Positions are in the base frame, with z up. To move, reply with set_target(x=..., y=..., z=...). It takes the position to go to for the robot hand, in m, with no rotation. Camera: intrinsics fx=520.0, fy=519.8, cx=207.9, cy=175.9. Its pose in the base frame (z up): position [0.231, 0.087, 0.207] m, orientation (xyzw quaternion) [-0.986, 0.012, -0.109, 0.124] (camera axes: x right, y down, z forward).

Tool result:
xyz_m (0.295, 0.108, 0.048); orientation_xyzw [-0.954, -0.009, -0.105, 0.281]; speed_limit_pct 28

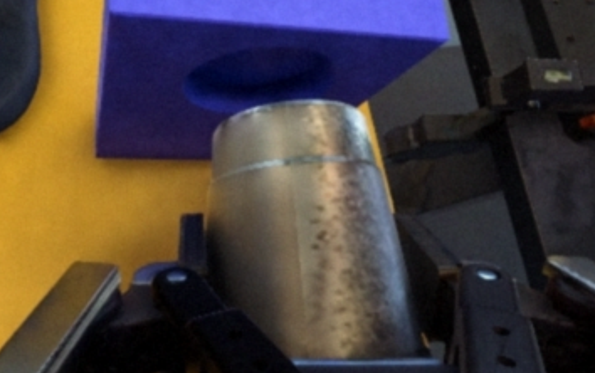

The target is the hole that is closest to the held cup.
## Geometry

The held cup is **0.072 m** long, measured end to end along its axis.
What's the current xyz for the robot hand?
(0.295, 0.108, 0.048)
